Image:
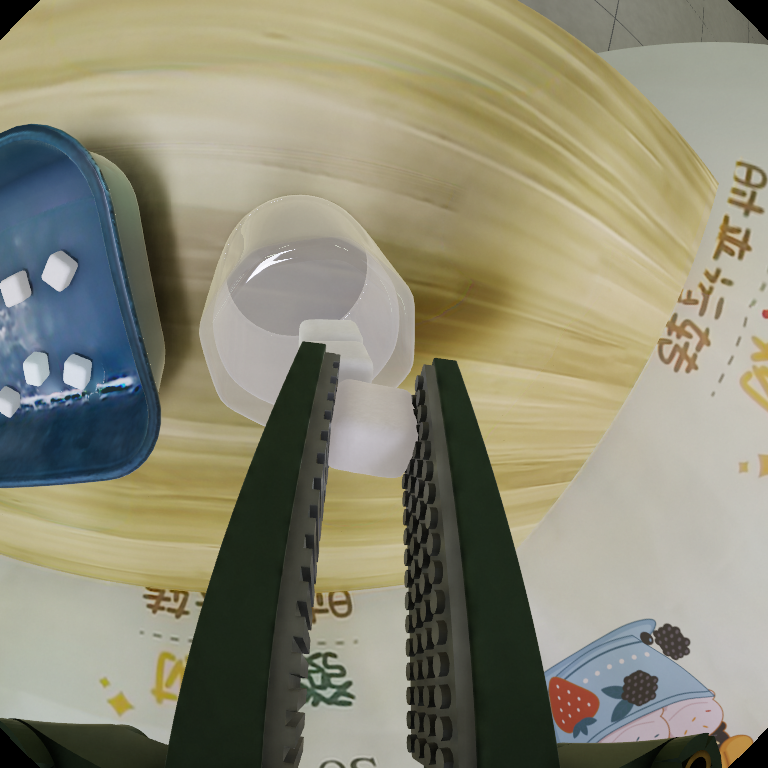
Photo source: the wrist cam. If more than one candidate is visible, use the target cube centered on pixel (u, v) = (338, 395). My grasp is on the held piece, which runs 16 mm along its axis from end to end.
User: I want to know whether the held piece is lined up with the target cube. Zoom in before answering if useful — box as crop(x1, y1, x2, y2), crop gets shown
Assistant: crop(260, 340, 440, 520)
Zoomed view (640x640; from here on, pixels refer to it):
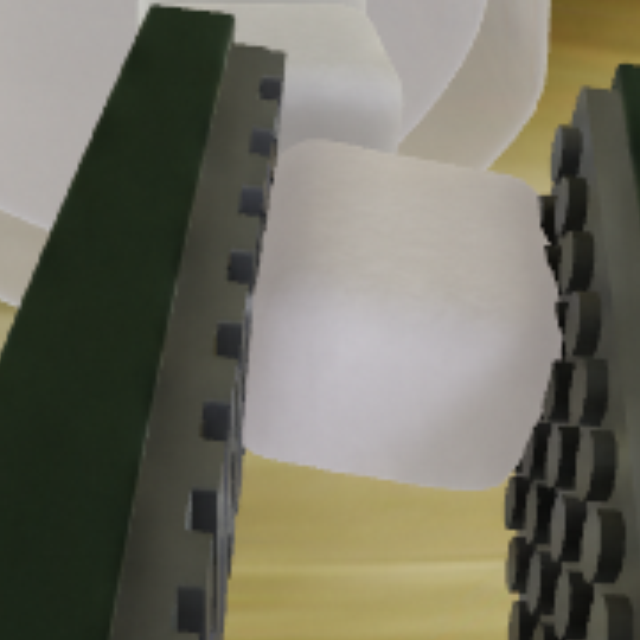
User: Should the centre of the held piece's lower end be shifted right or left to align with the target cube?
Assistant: left
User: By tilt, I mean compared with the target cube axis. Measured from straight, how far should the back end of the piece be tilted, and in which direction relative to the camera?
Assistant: 4.0°, away from the camera
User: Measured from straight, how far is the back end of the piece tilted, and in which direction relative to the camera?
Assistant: 4.0°, toward the camera
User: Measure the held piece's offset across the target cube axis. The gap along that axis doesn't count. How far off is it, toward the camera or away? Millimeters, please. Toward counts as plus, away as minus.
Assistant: -1.6 mm
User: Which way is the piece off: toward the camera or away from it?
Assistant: Away from the camera, 1.6 mm.
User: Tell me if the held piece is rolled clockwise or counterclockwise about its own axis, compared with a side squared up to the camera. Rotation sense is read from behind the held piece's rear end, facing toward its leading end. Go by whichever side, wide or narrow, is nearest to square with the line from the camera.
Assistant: clockwise
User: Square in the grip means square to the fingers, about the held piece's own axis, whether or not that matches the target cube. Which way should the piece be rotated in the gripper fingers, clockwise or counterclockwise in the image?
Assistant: Counterclockwise
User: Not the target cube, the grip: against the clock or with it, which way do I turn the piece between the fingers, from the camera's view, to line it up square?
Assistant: against
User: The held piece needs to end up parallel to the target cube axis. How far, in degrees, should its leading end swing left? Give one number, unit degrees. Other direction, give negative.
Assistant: 14.1
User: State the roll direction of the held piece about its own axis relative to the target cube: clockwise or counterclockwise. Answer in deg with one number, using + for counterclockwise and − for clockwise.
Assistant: -4.8
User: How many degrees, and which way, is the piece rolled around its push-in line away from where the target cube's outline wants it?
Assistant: 4.8° clockwise.
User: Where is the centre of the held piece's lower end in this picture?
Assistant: [395, 226]
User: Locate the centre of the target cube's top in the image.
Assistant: [278, 197]
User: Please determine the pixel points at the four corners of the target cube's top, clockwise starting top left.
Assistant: [164, 93], [408, 91], [378, 286], [157, 295]
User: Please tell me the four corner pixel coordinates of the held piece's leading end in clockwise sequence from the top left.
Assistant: [286, 117], [547, 168], [493, 322], [254, 278]
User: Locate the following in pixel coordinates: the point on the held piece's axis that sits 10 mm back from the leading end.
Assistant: [393, 334]
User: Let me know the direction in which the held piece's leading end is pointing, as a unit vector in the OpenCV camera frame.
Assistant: [-0.02, -0.55, 0.84]
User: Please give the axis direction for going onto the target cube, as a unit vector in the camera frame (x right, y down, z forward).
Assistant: [-0.27, -0.54, 0.80]
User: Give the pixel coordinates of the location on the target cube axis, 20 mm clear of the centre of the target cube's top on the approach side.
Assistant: [344, 419]
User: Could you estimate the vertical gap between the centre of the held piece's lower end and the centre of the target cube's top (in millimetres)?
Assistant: 4.7 mm
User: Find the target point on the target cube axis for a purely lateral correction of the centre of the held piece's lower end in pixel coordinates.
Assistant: [291, 240]
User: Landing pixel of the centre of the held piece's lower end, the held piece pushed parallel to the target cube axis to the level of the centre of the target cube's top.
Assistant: [378, 183]
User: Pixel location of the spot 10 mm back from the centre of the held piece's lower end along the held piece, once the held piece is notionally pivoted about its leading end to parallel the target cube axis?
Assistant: [439, 332]
